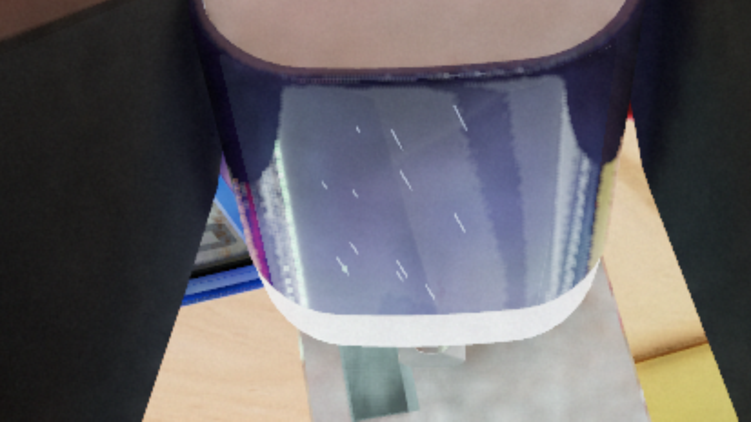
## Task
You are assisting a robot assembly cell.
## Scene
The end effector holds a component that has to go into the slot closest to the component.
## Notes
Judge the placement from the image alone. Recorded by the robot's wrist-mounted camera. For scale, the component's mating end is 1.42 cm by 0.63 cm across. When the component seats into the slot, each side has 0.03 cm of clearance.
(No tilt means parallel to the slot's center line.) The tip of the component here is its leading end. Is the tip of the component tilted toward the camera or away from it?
toward

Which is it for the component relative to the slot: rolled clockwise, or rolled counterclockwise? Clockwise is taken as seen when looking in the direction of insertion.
clockwise

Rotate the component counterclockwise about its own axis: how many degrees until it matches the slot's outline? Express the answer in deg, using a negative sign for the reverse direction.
+10

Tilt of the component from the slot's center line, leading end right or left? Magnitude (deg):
6 degrees right

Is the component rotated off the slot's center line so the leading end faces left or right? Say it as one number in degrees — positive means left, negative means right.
-6

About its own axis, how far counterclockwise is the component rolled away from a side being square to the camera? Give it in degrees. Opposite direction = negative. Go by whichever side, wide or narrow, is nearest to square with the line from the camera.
-1

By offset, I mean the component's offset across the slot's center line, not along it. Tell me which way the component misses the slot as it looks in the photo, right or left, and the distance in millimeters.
Right, 5.3 millimeters

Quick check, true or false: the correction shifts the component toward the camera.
True

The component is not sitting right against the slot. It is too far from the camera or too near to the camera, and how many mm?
Too far from the camera, by 3.5 mm.

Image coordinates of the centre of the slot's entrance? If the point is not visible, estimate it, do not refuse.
(372, 344)

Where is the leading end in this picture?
(430, 304)

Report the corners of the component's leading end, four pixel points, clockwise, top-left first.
(398, 246), (458, 244), (464, 368), (401, 370)

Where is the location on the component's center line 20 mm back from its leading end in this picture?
(425, 186)

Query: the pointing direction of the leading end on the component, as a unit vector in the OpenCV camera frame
[0.06, 0.65, 0.76]

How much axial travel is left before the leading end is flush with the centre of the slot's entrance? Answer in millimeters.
4.2 mm

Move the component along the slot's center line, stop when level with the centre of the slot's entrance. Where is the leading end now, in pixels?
(428, 318)

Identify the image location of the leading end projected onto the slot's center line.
(373, 331)
